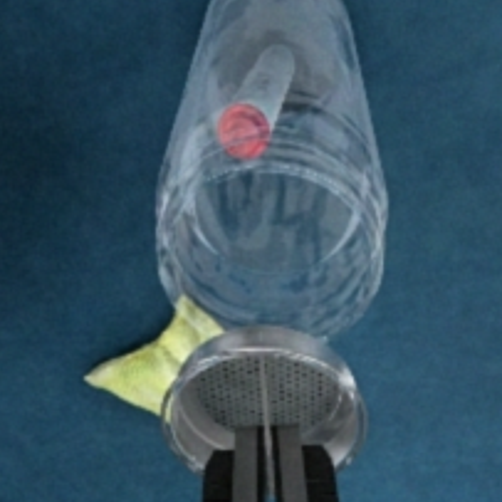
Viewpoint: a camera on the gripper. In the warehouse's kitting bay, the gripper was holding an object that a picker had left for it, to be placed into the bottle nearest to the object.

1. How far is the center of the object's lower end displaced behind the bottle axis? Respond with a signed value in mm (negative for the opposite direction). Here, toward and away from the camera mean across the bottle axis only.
22.5

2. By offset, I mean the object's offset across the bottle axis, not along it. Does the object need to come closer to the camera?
Yes.

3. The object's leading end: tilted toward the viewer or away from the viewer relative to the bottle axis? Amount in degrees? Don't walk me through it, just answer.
1 degree away

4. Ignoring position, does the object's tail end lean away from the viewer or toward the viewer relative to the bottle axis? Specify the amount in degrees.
1 degree toward

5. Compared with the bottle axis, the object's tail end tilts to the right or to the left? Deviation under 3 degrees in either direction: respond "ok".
ok
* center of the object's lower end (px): [266, 391]
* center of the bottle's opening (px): [270, 269]
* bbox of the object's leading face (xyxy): [181, 324, 350, 448]
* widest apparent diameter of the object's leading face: 169 px
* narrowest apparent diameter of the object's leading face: 124 px
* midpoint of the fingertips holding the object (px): [269, 471]
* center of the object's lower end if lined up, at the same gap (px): [269, 322]
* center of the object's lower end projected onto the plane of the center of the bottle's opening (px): [268, 336]
